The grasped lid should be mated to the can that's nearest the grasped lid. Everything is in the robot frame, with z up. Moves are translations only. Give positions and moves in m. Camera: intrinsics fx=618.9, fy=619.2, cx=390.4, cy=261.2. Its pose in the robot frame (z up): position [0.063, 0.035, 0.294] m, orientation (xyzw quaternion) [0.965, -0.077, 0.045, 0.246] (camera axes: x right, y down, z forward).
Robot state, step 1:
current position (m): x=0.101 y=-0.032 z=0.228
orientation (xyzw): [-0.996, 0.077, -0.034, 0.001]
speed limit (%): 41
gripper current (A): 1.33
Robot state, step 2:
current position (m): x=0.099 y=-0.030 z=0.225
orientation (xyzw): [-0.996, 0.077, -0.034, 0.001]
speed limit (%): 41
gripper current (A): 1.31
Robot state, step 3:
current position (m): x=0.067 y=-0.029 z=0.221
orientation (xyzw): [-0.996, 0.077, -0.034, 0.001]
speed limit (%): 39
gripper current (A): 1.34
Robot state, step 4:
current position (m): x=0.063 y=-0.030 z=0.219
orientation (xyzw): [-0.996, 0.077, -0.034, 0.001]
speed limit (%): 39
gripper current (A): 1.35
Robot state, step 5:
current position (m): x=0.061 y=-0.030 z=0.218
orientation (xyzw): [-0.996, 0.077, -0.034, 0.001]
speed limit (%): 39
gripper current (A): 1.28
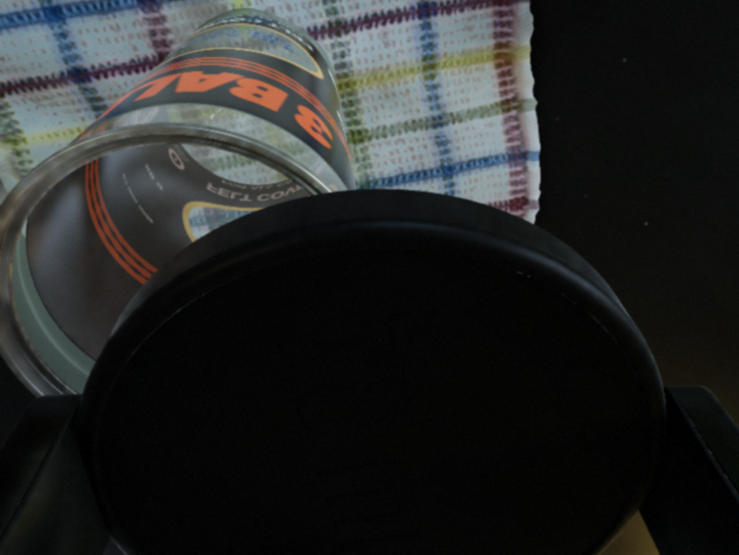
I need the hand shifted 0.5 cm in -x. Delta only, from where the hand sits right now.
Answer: x=-0.005 y=0.000 z=0.000
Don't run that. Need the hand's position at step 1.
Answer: x=0.101 y=-0.032 z=0.228
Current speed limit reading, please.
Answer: 39%
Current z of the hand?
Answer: 0.218 m
